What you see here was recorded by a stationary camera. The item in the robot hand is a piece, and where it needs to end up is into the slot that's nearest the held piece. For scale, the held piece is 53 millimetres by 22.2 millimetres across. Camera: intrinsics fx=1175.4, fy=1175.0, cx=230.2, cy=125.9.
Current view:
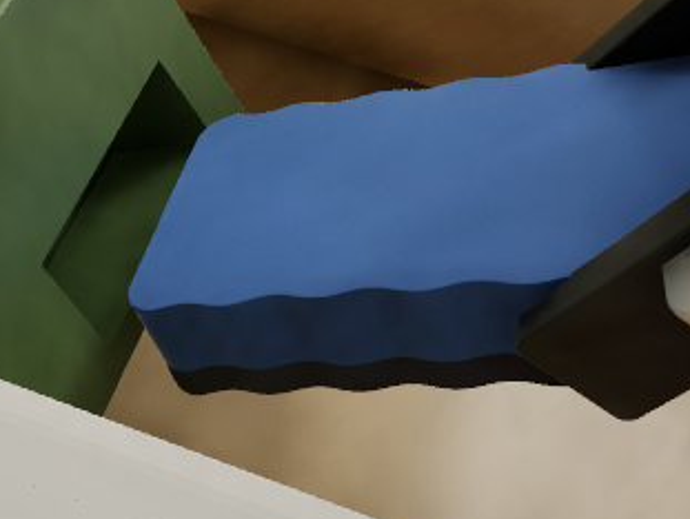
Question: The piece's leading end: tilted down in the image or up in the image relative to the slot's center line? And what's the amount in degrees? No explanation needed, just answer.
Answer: down, 1.3°

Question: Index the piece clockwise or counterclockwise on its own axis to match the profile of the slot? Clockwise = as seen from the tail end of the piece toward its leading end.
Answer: counterclockwise

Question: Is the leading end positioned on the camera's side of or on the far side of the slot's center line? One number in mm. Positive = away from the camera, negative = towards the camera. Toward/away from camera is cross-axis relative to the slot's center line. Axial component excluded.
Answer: +0.7

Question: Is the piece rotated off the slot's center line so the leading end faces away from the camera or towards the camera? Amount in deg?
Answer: towards, 6.9°

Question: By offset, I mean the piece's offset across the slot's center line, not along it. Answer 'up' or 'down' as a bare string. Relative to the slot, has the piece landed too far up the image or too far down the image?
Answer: down

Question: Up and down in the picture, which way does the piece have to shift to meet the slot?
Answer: Up
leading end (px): (187, 248)
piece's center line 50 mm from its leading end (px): (446, 225)
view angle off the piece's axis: 60.3°
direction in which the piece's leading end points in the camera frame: [-0.88, 0.12, 0.45]
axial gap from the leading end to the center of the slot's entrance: 10.7 mm
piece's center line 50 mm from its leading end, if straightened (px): (434, 234)
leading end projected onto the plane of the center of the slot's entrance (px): (142, 251)
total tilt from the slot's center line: 7.0°
